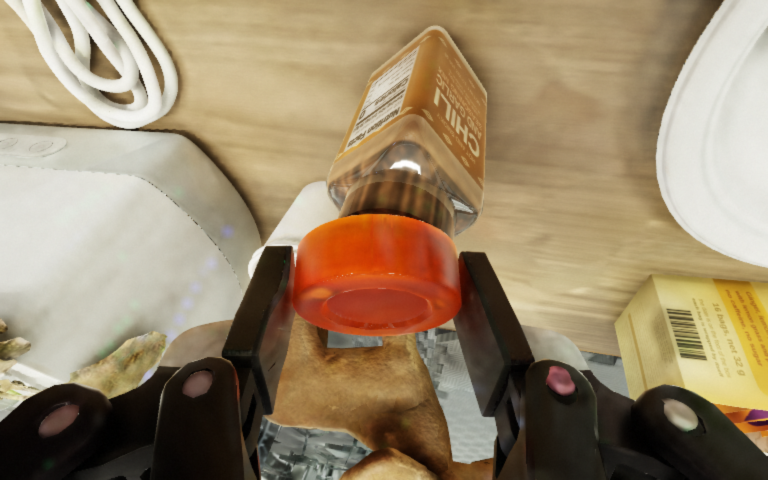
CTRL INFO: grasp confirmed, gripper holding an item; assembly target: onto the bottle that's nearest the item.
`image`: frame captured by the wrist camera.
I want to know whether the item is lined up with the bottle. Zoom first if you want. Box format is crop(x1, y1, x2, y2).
crop(270, 130, 500, 360)
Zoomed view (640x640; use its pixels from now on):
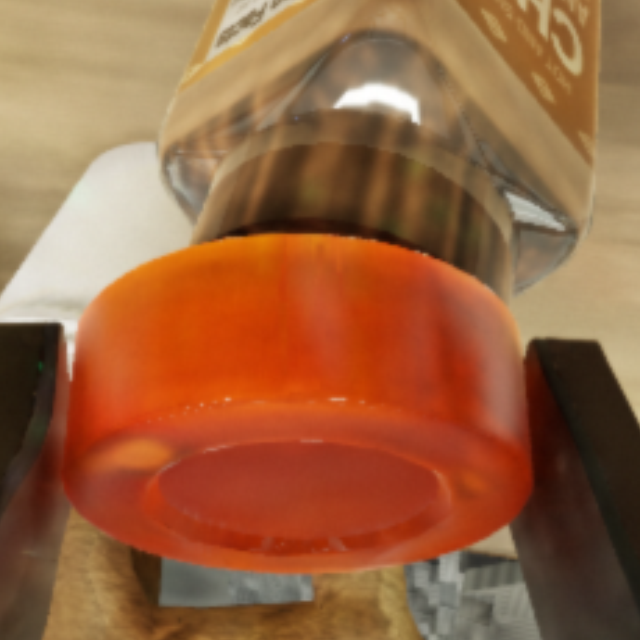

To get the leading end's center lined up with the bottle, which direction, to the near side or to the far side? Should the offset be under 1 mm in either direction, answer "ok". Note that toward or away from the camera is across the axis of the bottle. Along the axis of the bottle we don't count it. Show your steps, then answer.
Leading end at (299, 361), bottle at (335, 339)
Gap along the axis ≈ 8.2 mm
Pushed straight on, it lands at (314, 300)
Its miss has a component of 33.2 px to the near side
Scale that way ≈ 5.77 px/mm
Offset = 33.2 / 5.77 = 5.8 mm
=> Far side

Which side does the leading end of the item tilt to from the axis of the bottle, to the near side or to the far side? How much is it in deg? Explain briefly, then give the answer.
If it were straight, the item would be seen about 54° from end-on
It's seen about 61° from end-on
Its back end leans 61 - 54 = 7° to the far side, so its leading end points to the near side
=> Near side, 7°

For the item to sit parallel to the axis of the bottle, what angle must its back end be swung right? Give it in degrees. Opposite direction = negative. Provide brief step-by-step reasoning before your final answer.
Leading end at (299, 361)
10 mm back along its center line: (298, 452)
If it were straight, that would be at (278, 444)
The difference has a component of 21.9 px right
At about 10.5 px/mm, that's 21.9 / 10.5 = 2.1 mm
Its back end leans asin(2.1 / 10) = 12° that way, so its leading end points left
=> -12
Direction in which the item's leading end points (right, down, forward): [0.00, -0.85, 0.53]
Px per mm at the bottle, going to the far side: 5.5
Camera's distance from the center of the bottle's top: 11.4 cm
